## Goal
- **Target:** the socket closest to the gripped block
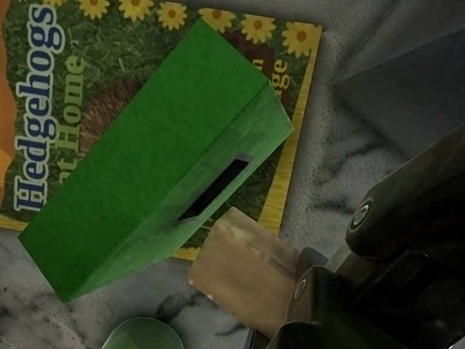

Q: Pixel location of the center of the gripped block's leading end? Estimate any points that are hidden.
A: (208, 241)
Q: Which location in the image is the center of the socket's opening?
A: (215, 190)
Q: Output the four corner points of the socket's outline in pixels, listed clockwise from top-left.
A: (235, 158), (249, 162), (198, 215), (176, 221)
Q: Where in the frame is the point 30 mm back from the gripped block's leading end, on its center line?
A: (286, 295)
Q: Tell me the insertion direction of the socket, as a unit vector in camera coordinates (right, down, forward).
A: [-0.68, -0.70, 0.22]
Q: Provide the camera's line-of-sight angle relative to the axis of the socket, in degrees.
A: 77°
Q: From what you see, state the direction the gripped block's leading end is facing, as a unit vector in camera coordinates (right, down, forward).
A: [-0.83, -0.53, 0.19]
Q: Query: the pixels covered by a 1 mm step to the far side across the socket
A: 0.6
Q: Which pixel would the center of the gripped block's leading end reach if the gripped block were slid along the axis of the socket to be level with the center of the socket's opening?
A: (184, 213)
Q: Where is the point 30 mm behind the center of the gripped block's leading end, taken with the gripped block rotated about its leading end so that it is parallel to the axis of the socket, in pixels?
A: (272, 314)
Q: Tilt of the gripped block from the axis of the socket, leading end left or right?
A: Left
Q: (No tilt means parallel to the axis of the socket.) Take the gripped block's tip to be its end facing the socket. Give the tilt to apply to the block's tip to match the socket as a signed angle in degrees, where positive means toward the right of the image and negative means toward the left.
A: +14°
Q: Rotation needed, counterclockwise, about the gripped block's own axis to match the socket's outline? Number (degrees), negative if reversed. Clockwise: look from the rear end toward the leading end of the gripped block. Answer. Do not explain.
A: -15
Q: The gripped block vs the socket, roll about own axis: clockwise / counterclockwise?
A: Counterclockwise
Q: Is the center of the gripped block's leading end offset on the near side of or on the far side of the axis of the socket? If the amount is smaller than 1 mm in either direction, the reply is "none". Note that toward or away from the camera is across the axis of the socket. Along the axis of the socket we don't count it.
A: Near side
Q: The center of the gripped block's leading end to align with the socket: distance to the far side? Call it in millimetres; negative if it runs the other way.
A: 5
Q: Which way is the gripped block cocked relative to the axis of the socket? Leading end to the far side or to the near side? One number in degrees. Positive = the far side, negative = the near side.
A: 0
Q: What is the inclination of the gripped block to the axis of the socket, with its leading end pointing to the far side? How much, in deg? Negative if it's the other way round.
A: 0
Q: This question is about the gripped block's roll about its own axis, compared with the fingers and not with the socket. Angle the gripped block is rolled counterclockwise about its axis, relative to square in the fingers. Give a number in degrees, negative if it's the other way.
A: 15
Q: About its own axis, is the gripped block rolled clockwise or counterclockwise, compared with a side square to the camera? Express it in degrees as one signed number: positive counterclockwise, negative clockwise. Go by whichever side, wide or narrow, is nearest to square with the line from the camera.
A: 35
